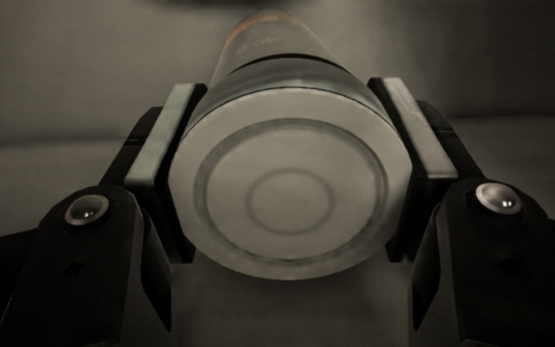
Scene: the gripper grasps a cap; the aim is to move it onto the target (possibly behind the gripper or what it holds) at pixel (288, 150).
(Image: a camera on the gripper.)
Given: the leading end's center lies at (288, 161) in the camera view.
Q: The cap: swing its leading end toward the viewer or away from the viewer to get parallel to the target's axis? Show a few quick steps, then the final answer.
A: If it were straight, the cap would be seen about 29° from end-on
It's seen about 34° from end-on
Its back end leans 34 - 29 = 5° away from the viewer, so its leading end points toward the viewer
=> Away

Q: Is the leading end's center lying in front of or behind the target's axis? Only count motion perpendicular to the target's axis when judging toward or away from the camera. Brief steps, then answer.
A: Leading end at (288, 161), target at (288, 150)
Gap along the axis ≈ 6.7 mm
Pushed straight on, it lands at (285, 146)
Its miss has a component of 4.8 px toward the viewer
Scale that way ≈ 4.18 px/mm
Offset = 4.8 / 4.18 = 1.1 mm
=> In front

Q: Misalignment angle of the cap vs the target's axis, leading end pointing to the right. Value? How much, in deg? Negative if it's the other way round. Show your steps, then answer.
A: Leading end at (288, 161)
10 mm back along its center line: (289, 193)
If it were straight, that would be at (293, 189)
The difference has a component of 4.5 px to the left
At about 5.81 px/mm, that's 4.5 / 5.81 = 0.8 mm
Its back end leans asin(0.8 / 10) = 5° that way, so its leading end points to the right
=> 5
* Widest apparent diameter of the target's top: 189 px
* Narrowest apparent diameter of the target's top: 169 px
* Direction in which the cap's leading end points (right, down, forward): [0.00, -0.59, 0.80]
